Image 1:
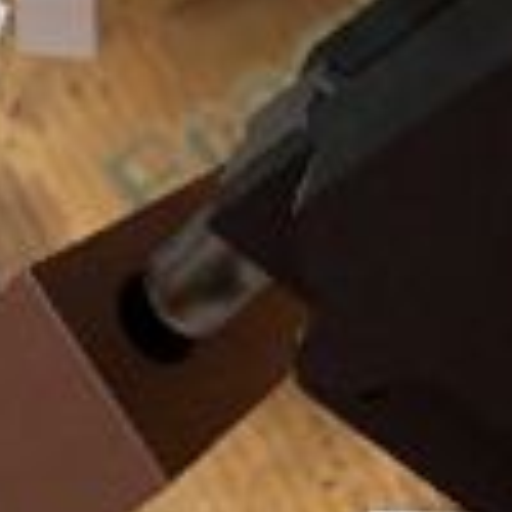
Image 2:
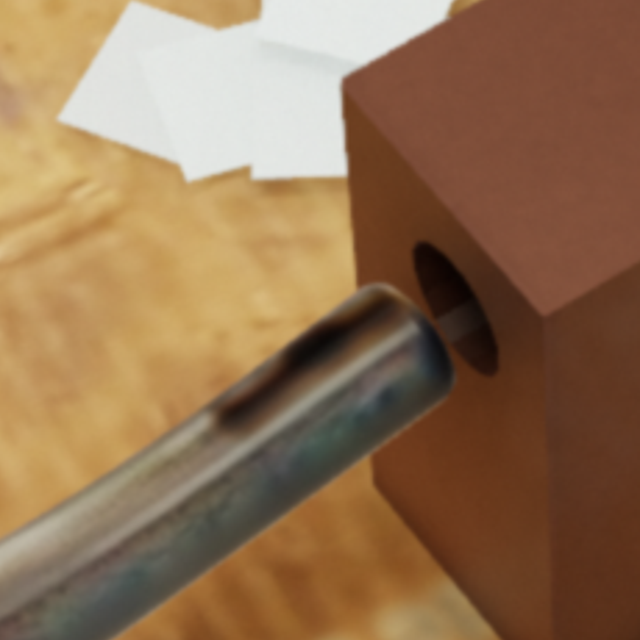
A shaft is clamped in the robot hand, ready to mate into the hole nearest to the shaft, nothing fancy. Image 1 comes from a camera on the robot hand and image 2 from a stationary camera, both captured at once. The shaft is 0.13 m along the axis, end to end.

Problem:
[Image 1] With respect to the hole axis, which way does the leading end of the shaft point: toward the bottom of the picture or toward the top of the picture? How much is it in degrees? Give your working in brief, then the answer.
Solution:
Leading end at (175, 302)
10 mm back along its center line: (218, 262)
If it were straight, that would be at (221, 265)
The difference has a component of 4.7 px toward the top of the picture
At about 6.89 px/mm, that's 4.7 / 6.89 = 0.7 mm
Its back end leans asin(0.7 / 10) = 4° that way, so its leading end points toward the bottom of the picture
Final answer: Down, 4°
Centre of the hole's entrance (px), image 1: (157, 317)
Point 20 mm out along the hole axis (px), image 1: (249, 243)
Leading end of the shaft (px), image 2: (425, 329)
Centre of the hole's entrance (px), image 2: (455, 309)
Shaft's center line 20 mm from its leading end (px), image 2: (266, 436)
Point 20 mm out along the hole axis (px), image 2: (288, 406)
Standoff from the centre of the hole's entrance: 3.7 mm
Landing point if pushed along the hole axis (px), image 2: (456, 312)
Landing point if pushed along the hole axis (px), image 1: (159, 315)
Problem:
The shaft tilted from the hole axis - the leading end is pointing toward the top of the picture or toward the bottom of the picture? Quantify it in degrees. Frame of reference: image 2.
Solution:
Up, 3°
